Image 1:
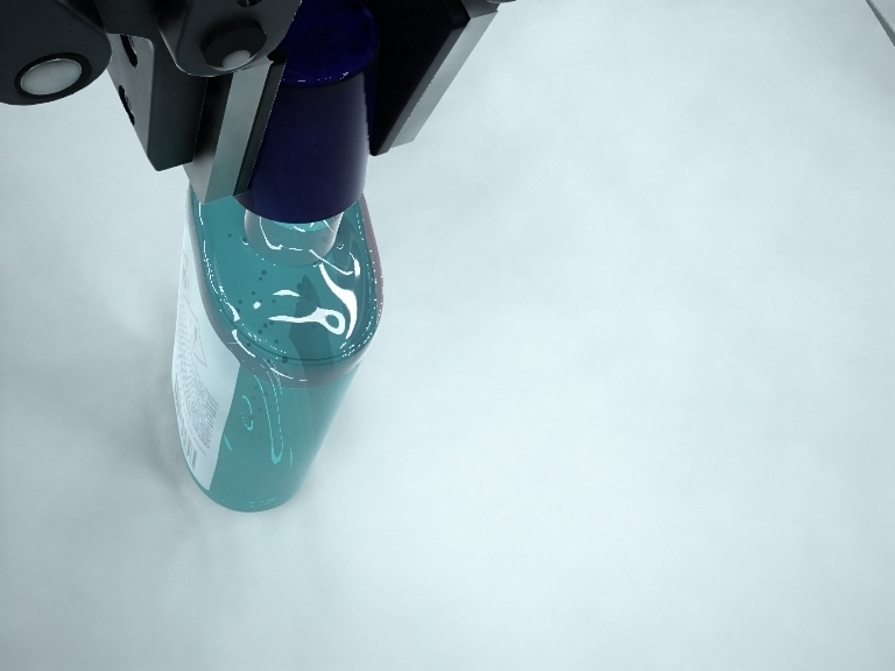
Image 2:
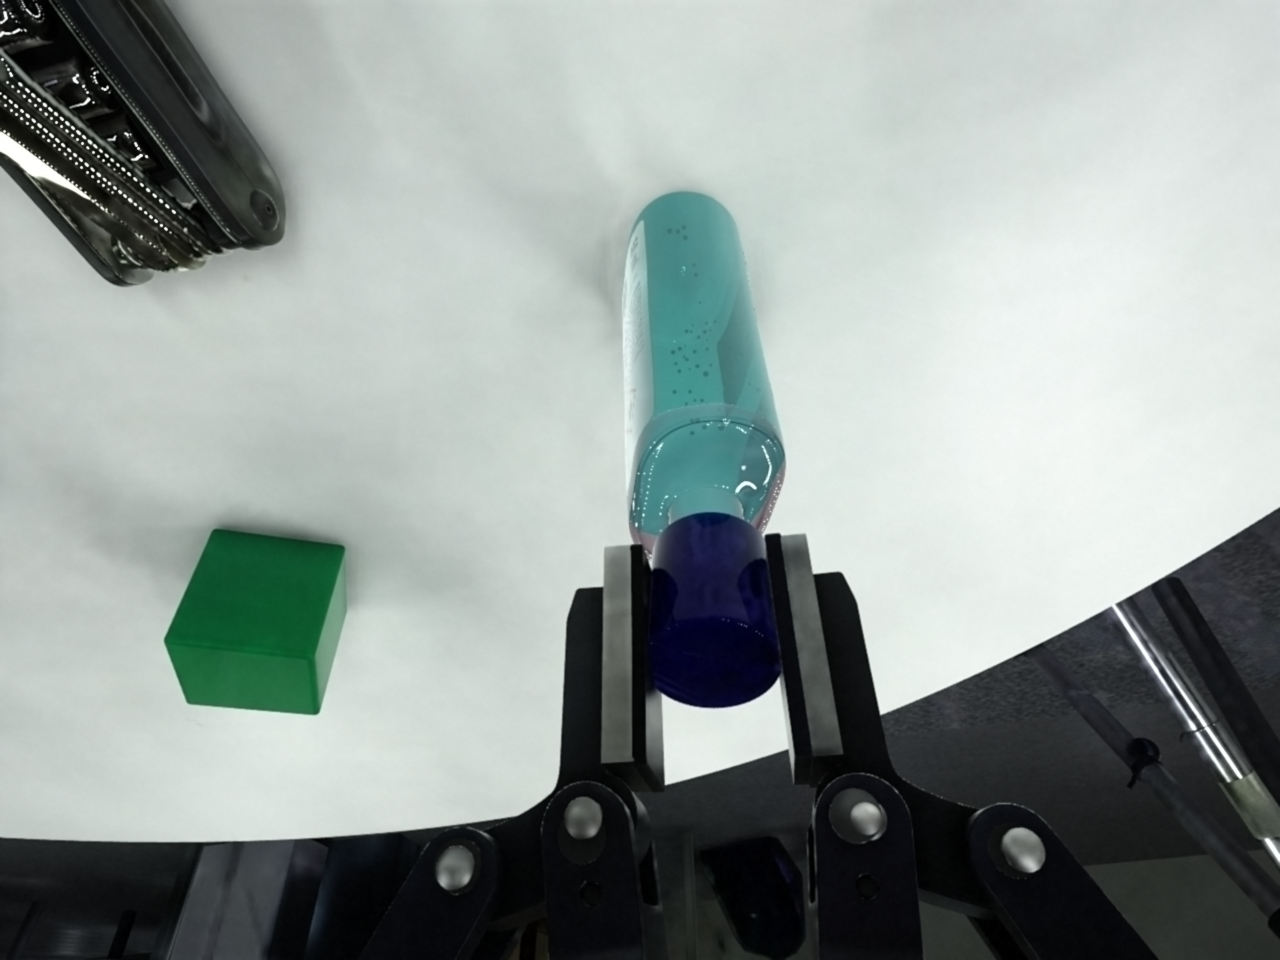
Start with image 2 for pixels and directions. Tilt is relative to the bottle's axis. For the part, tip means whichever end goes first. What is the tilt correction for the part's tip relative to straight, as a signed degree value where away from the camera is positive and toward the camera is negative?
-12°
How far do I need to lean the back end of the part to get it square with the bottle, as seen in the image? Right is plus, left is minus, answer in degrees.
3°
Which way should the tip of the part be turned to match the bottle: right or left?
Left
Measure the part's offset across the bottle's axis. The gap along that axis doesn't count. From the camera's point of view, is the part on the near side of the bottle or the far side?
The near side.
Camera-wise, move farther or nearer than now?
Farther
